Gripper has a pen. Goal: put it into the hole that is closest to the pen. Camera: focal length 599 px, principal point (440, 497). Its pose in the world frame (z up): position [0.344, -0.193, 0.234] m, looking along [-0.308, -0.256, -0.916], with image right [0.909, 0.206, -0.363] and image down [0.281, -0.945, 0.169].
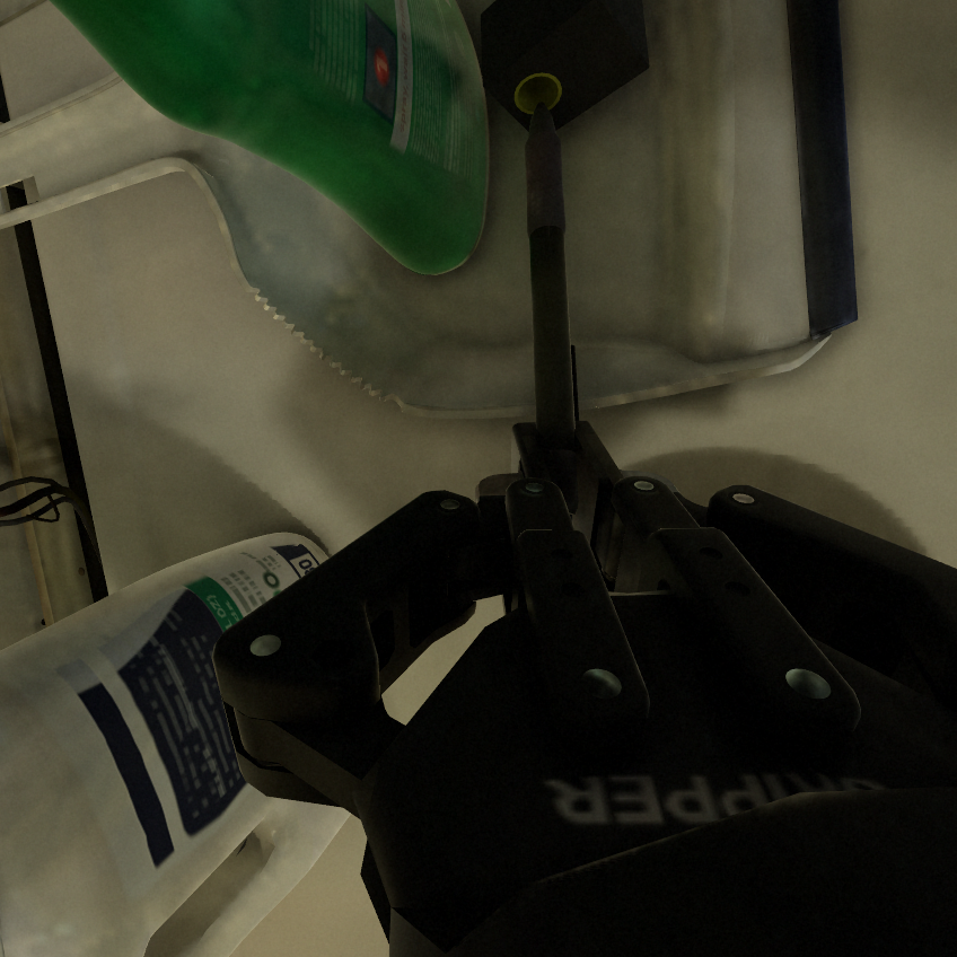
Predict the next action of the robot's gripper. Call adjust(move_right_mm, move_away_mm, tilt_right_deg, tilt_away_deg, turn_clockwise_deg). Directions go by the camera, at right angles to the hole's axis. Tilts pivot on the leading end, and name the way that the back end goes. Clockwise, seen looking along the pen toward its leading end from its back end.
adjust(-0.7, -2.4, 1, 2, 0)

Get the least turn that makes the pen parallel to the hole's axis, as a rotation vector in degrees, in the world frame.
[2, 1, 0]

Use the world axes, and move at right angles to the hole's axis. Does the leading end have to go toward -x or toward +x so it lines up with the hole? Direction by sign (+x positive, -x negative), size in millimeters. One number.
-1

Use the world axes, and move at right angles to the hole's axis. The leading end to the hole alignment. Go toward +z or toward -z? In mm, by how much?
2 mm +z

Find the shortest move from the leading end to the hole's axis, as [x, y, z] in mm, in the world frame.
[-0.5, 0.8, 2.4]

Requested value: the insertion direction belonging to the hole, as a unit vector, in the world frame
[-0.35, 0.86, -0.37]

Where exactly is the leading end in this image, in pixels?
(540, 105)

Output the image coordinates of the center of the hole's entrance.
(537, 94)

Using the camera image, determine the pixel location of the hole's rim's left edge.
(517, 98)

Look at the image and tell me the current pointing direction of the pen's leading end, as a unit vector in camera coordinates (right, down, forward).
[0.01, -0.97, 0.26]

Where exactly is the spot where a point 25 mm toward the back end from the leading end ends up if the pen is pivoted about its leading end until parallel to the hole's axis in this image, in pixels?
(544, 174)

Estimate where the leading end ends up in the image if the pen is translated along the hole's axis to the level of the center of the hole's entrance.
(540, 100)

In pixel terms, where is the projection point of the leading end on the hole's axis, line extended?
(538, 99)
